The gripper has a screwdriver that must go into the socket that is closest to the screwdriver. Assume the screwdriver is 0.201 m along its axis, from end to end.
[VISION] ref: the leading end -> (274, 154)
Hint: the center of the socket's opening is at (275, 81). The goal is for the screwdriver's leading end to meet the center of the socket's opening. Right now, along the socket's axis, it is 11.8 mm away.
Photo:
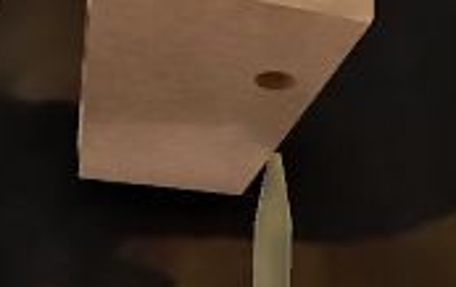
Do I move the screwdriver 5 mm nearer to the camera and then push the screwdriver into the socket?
Yes. It's already straight, so go ahead.
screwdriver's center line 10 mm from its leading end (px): (273, 210)
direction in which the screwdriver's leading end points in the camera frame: [-0.02, -0.96, 0.28]
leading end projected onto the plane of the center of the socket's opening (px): (277, 93)
